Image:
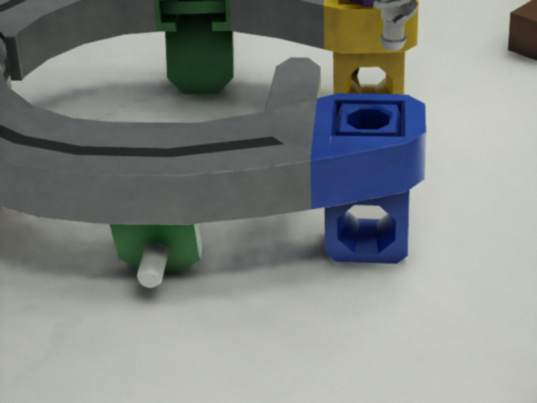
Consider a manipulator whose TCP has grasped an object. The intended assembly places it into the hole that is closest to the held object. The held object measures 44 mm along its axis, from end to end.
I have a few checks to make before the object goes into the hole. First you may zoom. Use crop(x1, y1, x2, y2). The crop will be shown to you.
crop(250, 0, 480, 230)
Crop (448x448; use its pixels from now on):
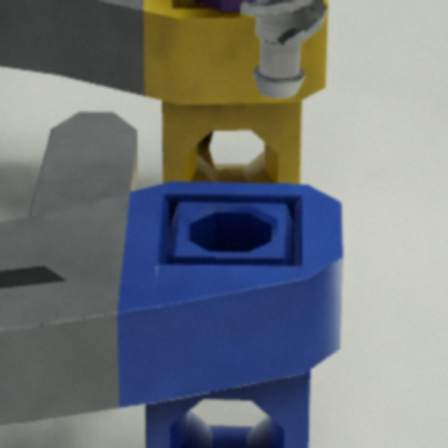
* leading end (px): [277, 92]
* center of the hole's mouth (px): [230, 228]
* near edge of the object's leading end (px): [277, 101]
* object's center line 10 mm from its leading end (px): [282, 23]
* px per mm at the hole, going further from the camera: 3.5
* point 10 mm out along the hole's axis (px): [230, 166]
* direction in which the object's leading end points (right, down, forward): [-0.02, 0.87, 0.50]
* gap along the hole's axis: 25.2 mm
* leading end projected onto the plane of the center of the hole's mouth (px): [274, 252]
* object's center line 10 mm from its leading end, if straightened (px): [278, 24]

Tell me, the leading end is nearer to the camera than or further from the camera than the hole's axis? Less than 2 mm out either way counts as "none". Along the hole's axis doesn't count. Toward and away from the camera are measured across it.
nearer

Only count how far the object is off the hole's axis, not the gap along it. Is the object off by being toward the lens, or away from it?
Toward the lens, 6.7 mm.

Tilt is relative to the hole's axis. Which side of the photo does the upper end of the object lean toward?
The right.

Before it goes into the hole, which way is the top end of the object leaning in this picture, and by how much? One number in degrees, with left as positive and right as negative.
-3°

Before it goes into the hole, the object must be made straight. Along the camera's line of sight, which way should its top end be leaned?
Toward the camera

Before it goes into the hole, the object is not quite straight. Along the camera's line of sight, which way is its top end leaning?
Away from the camera
